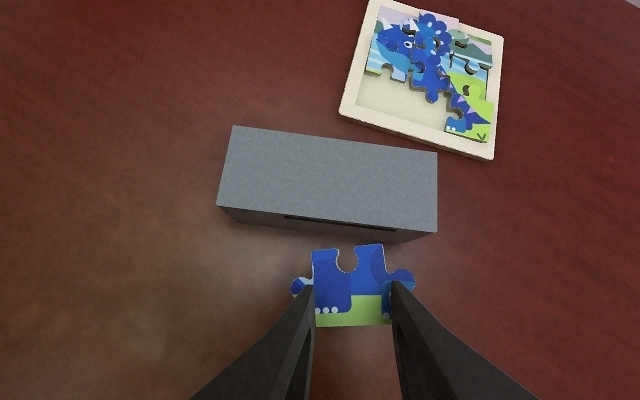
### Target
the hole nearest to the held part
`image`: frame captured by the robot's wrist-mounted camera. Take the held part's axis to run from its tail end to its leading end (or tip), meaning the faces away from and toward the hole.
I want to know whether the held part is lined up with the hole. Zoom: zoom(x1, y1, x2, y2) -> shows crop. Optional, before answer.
zoom(280, 90, 540, 350)
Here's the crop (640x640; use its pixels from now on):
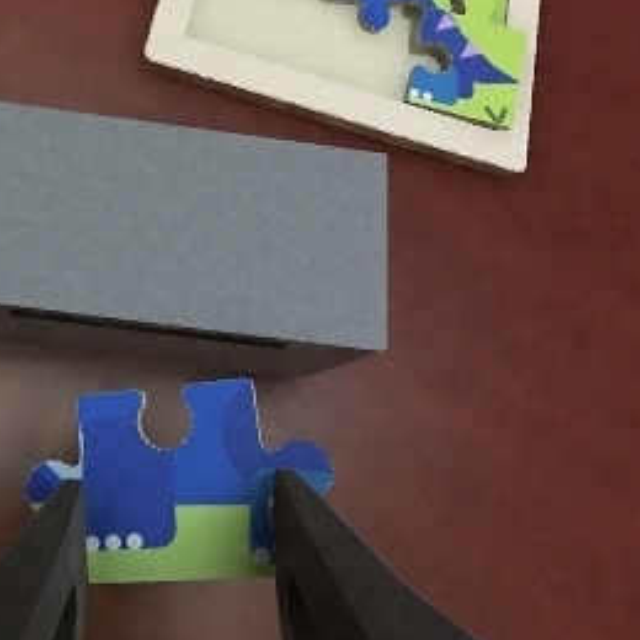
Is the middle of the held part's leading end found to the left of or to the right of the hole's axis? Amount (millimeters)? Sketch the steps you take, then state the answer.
Leading end at [162, 388], hole at [148, 329]
Gap along the axis ≈ 12.3 mm
Pushed straight in, it lands at [169, 315]
Its miss has a component of 18.8 px right
Scale that way ≈ 5.58 px/mm
Offset = 18.8 / 5.58 = 3.4 mm
So: Right, 3.4 mm
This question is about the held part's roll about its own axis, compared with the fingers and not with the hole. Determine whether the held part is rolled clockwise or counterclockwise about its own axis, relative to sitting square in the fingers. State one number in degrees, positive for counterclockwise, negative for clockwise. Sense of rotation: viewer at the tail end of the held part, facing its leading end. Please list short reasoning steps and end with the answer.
Across its leading end, its midline runs from [79, 397] to [252, 378]
Square in the fingers, that would run from [75, 395] to [251, 380]
So it's rolled about 12° counterclockwise
So: 12
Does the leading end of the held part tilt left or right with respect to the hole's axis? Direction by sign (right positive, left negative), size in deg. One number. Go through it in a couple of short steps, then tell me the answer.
Leading end at [162, 388]
20 mm back along its center line: [175, 515]
If it were straight, that would be at [152, 514]
The difference has a component of 23.3 px right
At about 6.39 px/mm, that's 23.3 / 6.39 = 3.6 mm
Its tail end leans asin(3.6 / 20) = 10° that way, so its leading end points left
So: -10
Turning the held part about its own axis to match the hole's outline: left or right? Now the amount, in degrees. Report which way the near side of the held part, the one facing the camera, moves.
Right, 21°
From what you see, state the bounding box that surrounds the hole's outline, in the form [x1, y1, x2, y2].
[8, 308, 291, 349]
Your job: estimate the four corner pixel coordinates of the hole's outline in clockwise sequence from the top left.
[8, 308], [291, 344], [281, 349], [10, 315]
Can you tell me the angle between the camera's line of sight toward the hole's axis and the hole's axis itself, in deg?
78°
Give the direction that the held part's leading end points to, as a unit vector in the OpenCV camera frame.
[-0.07, -0.95, 0.29]
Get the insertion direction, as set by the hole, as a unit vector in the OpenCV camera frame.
[0.11, -0.96, 0.27]
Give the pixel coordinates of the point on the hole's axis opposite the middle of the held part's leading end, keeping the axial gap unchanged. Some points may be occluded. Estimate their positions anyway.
[142, 394]
